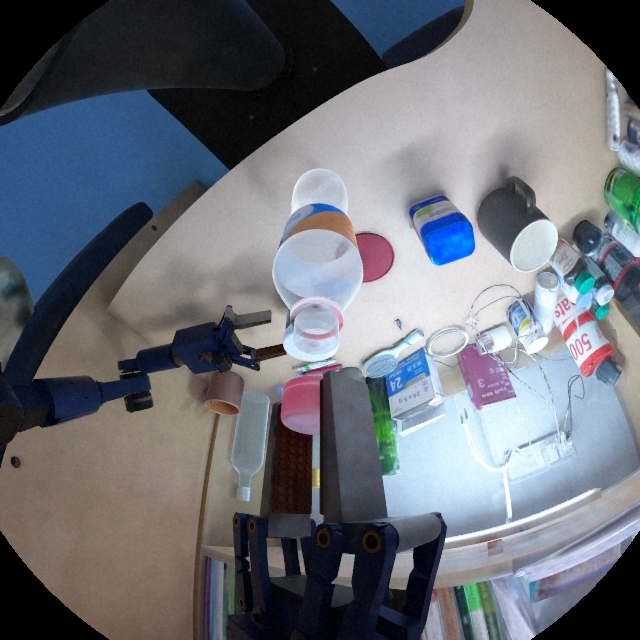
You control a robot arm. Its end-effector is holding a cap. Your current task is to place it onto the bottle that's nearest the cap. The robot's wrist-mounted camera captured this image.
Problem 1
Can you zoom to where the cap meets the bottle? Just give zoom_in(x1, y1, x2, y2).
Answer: zoom_in(250, 290, 410, 450)
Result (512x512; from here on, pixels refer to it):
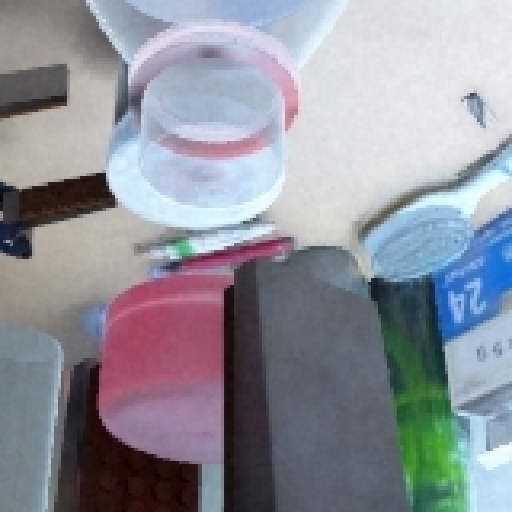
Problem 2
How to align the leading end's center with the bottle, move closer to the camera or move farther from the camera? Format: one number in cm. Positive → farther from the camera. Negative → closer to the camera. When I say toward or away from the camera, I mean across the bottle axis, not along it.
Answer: 0.44
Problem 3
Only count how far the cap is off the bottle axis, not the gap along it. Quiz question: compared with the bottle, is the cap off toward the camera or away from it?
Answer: Toward it
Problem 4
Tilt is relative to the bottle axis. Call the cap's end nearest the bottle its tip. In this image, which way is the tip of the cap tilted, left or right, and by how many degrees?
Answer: Right, 3 degrees
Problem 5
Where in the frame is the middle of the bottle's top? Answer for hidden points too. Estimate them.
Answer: (211, 168)
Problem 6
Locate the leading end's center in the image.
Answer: (213, 327)
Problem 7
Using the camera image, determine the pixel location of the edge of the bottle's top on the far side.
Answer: (211, 212)
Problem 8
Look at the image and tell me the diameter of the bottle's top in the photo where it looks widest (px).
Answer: 149 px
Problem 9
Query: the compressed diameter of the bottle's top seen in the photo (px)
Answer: 91 px
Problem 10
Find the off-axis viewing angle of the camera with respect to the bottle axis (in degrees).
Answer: 52°
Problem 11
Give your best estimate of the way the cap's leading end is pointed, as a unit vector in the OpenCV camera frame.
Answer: [0.05, -0.72, 0.69]
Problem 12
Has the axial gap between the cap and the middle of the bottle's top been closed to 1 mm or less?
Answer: no
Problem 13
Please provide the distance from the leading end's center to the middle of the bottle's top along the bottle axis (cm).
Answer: 3.32 cm
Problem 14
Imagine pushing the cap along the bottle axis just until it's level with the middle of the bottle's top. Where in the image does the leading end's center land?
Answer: (216, 153)
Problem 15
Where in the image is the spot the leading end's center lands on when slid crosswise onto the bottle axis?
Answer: (208, 340)
